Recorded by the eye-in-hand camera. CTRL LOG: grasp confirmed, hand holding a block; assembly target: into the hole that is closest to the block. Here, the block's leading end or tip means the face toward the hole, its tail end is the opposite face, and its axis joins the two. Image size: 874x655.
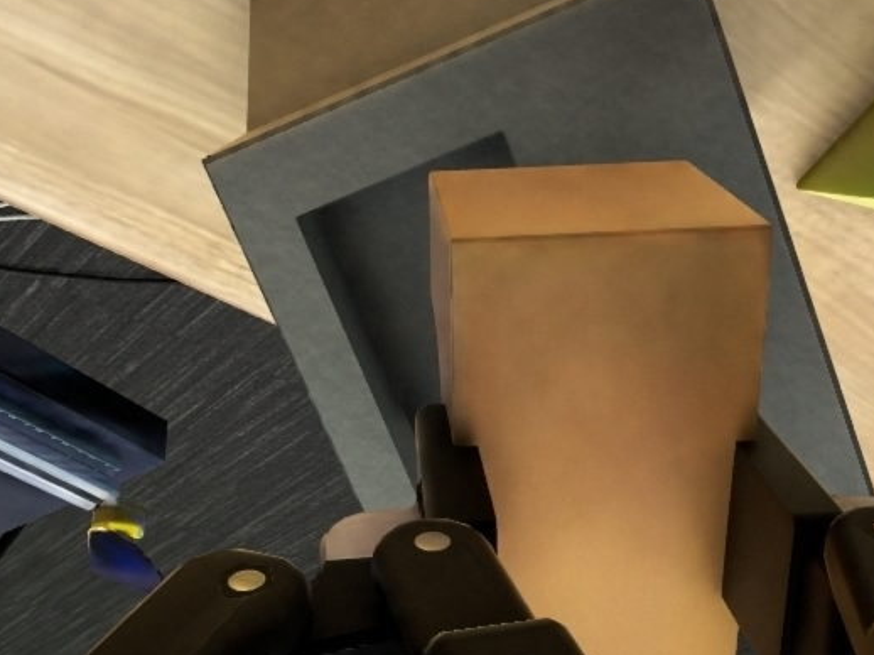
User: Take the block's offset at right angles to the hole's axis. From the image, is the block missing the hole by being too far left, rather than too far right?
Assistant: No
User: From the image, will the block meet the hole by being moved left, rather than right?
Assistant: Yes
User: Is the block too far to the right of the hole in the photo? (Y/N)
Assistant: Y
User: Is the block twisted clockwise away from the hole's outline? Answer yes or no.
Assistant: Yes
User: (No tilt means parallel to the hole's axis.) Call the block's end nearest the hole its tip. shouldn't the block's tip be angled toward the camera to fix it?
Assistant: no
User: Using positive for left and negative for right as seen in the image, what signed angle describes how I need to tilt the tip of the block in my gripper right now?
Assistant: -5°
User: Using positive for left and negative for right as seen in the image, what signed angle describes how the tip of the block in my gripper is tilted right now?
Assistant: 5°
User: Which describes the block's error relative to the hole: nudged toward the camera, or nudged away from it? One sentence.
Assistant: It's nudged toward the camera.
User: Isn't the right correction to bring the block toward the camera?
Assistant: No
